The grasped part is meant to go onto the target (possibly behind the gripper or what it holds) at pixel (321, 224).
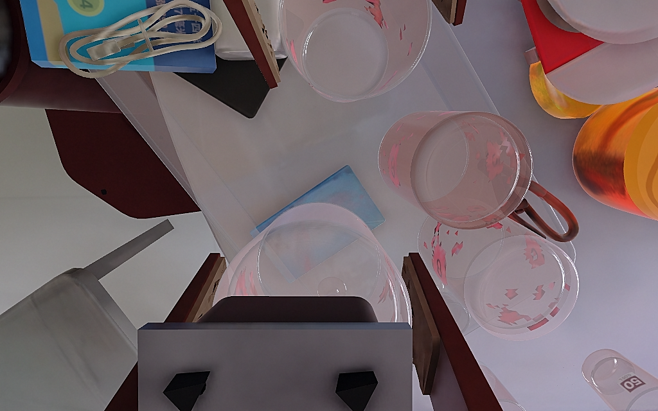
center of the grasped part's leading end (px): (318, 264)
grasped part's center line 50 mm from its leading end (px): (316, 288)
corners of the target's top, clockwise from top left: (254, 227), (348, 163), (387, 221), (295, 280)
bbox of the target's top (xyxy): [254, 163, 387, 280]
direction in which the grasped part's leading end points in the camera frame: [-0.01, -0.02, 1.00]
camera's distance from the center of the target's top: 26.6 cm
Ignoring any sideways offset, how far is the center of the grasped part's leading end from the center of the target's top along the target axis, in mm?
Unclear at this size: roughly 68 to 95 mm. A closer look would help.
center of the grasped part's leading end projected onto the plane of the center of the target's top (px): (319, 224)
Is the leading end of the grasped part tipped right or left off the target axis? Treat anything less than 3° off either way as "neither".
neither
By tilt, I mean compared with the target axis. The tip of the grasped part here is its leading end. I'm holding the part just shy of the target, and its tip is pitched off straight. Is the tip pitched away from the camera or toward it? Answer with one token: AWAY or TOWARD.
AWAY
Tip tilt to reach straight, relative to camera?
11° toward the camera.
